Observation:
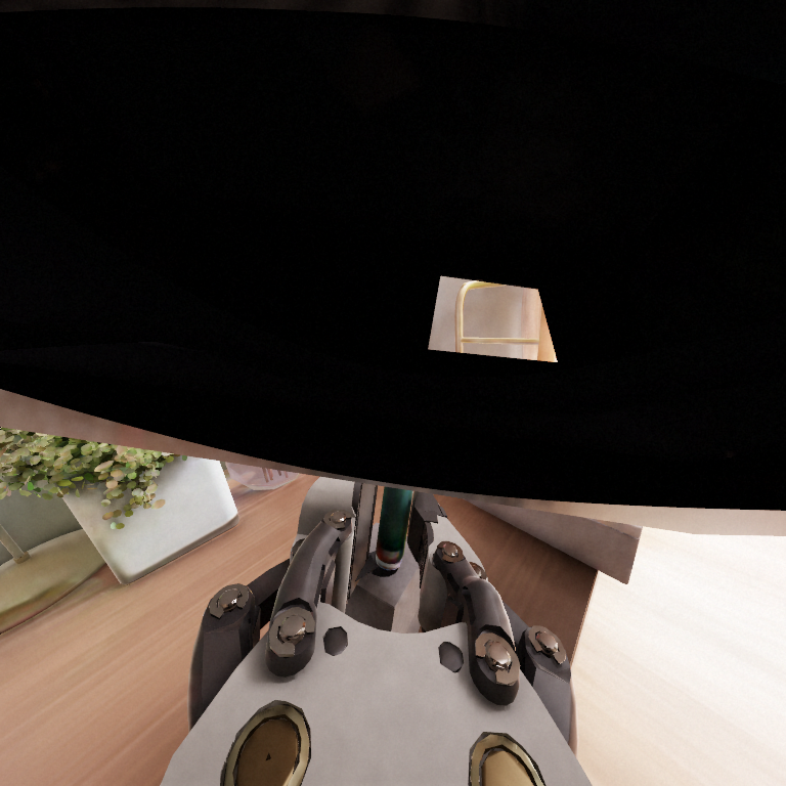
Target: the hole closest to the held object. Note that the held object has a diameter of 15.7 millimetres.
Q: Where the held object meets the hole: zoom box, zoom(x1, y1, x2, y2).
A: zoom(300, 460, 470, 630)
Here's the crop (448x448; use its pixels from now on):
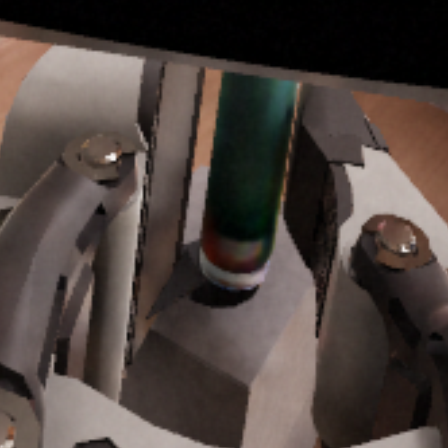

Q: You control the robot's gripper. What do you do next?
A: Move the held object 3.5 mm left and 2.1 mm to the far side. Then slide it straight in.
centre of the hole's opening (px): x=215, y=271
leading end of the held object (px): x=233, y=263
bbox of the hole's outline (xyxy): [170, 238, 260, 307]
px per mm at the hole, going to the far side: 3.5
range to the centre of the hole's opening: 17.6 cm
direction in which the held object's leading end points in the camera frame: [-0.13, 0.98, 0.12]
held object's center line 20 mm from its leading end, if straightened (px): x=246, y=175
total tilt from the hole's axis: 0.5°
